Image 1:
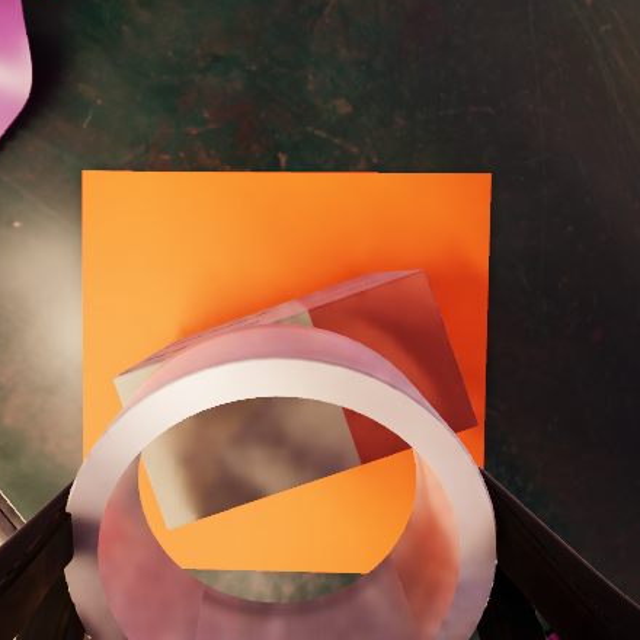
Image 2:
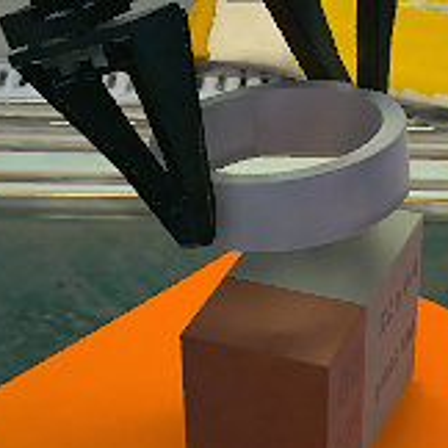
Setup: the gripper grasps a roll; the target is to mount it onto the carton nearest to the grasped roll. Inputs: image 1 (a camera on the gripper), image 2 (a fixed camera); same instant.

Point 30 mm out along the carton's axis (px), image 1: (300, 442)
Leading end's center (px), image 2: (285, 194)
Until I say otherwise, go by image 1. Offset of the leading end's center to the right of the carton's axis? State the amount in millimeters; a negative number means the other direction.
-6.7
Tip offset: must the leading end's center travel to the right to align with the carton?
Yes
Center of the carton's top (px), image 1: (294, 402)
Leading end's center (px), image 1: (276, 485)
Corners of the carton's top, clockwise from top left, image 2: (289, 186), (425, 213), (329, 367), (177, 334)
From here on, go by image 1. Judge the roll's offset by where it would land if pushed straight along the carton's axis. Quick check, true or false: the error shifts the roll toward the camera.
False
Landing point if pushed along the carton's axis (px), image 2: (285, 249)
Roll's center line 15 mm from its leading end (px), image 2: (279, 153)
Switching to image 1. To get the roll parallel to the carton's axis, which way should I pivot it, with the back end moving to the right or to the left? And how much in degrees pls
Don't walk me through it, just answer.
0 deg
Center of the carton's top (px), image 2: (308, 270)
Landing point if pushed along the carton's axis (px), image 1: (276, 449)
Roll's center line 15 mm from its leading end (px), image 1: (277, 530)
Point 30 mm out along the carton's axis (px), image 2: (308, 193)
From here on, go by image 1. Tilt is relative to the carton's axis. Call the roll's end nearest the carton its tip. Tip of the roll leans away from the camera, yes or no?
No
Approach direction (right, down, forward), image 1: [0.02, -0.03, 1.00]
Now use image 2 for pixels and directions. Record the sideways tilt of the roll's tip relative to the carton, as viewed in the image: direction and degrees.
Right, 7°
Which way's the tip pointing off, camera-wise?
Toward the camera.
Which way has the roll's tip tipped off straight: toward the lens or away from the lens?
Toward the lens, by 5°.
